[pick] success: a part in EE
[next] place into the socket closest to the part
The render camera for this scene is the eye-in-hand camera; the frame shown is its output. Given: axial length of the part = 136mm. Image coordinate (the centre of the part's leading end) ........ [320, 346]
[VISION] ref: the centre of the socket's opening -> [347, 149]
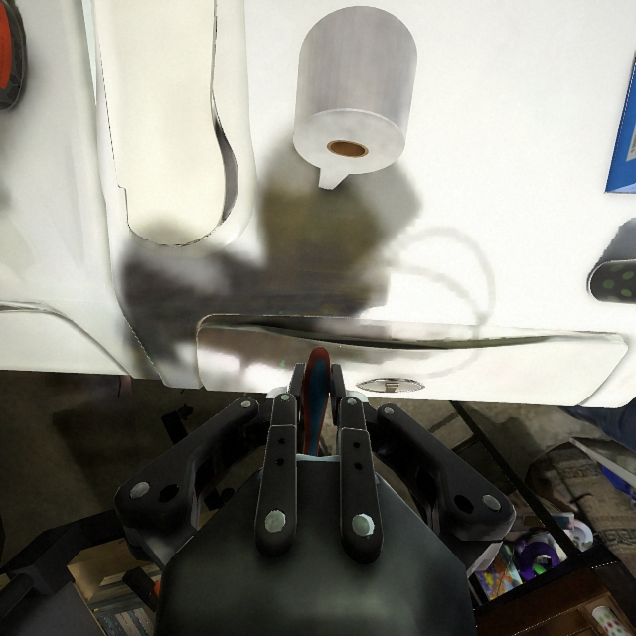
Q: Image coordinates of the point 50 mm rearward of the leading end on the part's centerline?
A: [313, 416]
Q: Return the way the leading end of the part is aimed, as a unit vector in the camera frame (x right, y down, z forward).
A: [0.10, -0.99, 0.09]
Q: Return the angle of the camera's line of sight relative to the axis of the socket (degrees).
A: 63°
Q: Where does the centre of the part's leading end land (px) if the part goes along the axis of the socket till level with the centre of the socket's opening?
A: [342, 138]
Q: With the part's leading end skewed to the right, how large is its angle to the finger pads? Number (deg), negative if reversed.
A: 3
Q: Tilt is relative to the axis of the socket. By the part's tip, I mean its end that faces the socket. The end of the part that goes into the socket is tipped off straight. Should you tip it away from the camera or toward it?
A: toward
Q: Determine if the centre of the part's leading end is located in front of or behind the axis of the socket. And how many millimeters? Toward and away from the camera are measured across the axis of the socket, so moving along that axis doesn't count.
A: in front, 12 mm
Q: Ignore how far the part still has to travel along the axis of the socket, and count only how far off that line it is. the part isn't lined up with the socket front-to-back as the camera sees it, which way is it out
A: forward, toward the camera
